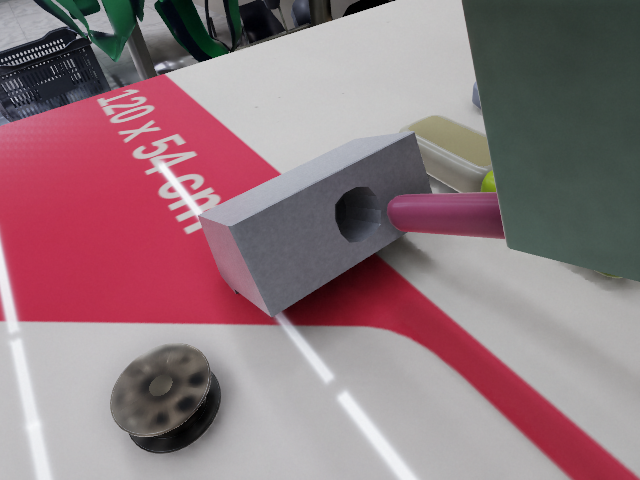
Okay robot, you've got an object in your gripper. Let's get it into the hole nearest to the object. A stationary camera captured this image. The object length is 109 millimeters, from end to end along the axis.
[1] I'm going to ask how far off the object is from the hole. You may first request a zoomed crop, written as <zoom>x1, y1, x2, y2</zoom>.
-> <zoom>290, 140, 510, 360</zoom>
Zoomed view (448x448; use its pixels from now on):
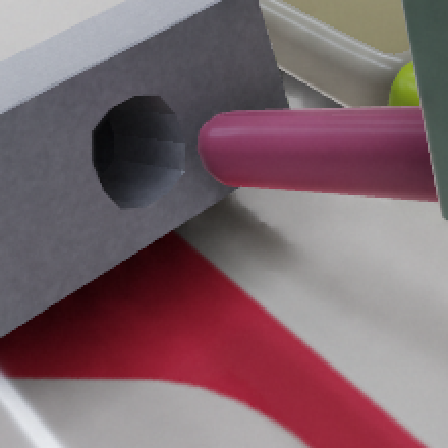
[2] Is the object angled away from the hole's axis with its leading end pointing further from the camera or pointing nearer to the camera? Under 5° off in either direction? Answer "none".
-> none
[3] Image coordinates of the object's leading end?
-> [209, 147]
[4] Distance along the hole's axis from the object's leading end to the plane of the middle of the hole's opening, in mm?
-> 2.9 mm
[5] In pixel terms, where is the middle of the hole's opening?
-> [140, 151]
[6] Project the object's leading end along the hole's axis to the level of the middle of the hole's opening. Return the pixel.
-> [197, 145]
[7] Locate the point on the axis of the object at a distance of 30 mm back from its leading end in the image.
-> [386, 151]
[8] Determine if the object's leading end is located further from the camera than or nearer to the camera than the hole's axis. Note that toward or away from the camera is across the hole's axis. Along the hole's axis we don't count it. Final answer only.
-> Further
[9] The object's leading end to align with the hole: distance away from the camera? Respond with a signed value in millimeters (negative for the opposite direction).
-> -9.9
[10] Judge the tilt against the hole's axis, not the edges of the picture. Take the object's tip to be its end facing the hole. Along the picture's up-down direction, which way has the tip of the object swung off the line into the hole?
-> Downward
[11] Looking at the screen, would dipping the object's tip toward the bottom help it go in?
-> No
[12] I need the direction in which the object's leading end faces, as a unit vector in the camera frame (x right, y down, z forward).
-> [-0.54, -0.07, 0.84]
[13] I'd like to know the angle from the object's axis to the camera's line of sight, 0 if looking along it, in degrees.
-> 42°
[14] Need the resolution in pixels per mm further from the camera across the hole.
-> 5.9
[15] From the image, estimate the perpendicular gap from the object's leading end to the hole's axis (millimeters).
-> 10.0 mm
